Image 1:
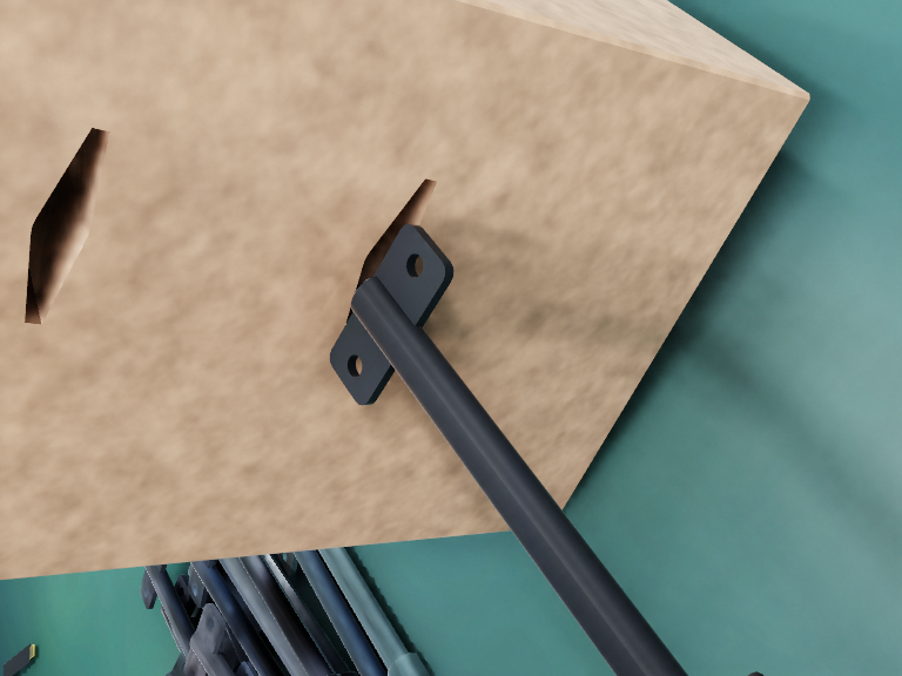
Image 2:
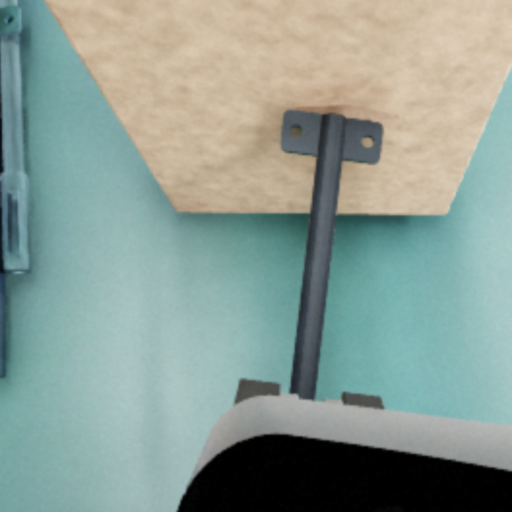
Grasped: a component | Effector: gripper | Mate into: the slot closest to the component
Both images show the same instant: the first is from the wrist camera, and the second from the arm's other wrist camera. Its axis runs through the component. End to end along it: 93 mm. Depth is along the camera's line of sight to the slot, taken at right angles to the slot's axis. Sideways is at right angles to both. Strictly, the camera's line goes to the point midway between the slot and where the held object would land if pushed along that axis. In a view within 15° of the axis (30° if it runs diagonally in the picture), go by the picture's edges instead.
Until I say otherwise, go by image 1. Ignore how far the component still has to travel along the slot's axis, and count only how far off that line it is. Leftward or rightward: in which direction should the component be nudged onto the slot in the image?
Rightward
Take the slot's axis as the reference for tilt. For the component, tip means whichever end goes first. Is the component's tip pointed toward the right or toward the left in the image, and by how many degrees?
Toward the left, 3.6°
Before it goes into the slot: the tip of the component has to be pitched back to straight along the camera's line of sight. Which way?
Away from the lens
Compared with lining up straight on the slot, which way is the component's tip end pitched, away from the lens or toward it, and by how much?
Toward the lens, 12.4°
